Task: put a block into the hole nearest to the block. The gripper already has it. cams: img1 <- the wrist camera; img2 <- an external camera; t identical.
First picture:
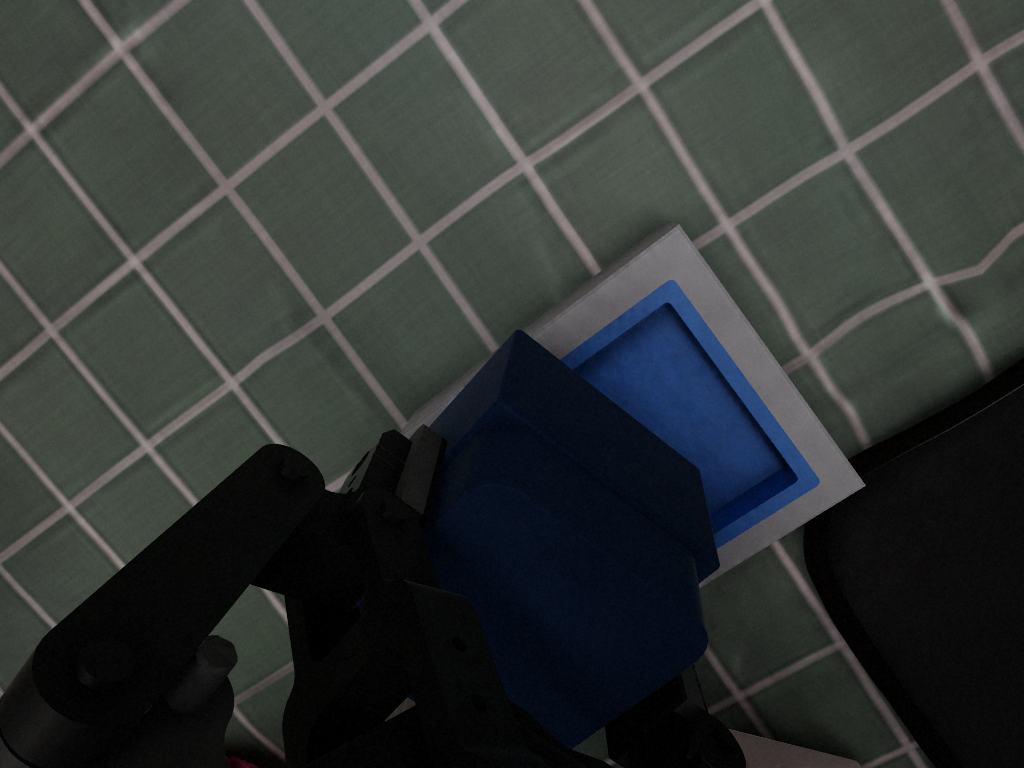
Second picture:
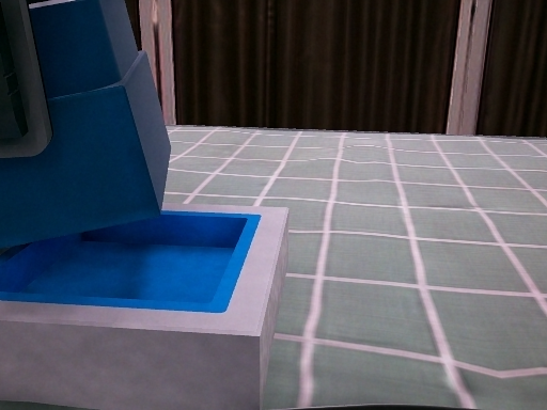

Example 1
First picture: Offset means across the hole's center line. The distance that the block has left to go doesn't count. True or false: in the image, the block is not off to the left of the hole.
False

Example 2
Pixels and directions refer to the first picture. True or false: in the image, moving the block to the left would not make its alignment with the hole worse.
False

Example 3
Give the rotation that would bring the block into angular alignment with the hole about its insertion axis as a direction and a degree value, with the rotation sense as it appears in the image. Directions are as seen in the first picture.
clockwise 12 deg

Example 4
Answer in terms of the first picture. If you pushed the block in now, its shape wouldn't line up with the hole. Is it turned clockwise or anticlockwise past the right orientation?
It's turned anticlockwise past it.

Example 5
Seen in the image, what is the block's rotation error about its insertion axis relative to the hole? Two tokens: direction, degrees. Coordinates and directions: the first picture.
anticlockwise 12

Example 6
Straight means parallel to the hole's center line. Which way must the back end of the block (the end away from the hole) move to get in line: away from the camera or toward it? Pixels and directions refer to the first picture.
Toward it

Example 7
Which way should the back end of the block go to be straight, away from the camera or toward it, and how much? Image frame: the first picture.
Toward the camera, 12 degrees.

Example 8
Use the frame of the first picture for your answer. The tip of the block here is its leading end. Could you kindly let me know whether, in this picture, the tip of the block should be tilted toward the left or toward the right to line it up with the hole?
The tip should be tilted toward the left.

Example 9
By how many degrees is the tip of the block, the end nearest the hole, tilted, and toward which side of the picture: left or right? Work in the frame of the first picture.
3° to the right

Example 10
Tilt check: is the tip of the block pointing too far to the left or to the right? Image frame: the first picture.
right
